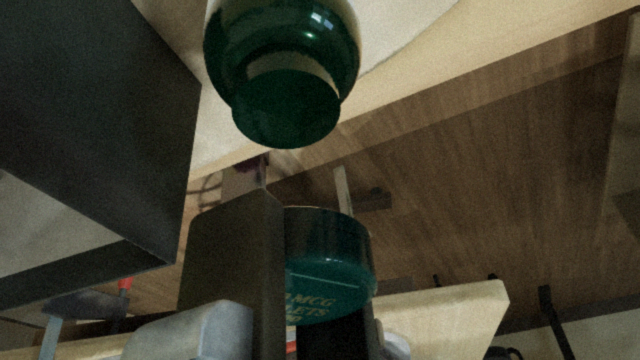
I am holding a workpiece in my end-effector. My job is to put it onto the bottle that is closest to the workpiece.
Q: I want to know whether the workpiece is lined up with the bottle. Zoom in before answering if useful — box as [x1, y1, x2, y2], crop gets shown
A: [120, 10, 470, 360]
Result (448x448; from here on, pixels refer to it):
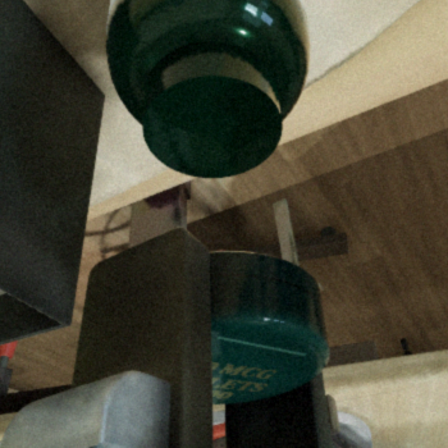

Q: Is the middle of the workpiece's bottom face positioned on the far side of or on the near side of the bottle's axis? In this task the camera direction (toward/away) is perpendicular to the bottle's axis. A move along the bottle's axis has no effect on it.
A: far side

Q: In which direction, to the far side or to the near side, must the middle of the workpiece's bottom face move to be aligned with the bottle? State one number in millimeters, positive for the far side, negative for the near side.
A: -14.9

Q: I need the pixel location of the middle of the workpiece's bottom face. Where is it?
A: (222,304)

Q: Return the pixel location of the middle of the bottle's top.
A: (213,132)

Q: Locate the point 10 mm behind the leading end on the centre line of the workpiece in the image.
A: (224,350)

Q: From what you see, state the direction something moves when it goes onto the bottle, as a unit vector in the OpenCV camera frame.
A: [-0.08, -0.80, 0.60]

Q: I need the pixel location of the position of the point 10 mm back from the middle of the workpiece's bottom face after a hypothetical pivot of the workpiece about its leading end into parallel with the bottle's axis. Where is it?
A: (224,351)

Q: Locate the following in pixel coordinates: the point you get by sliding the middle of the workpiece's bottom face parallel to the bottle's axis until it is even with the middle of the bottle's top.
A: (216,177)

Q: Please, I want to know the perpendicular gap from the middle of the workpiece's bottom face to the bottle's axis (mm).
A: 14.9 mm
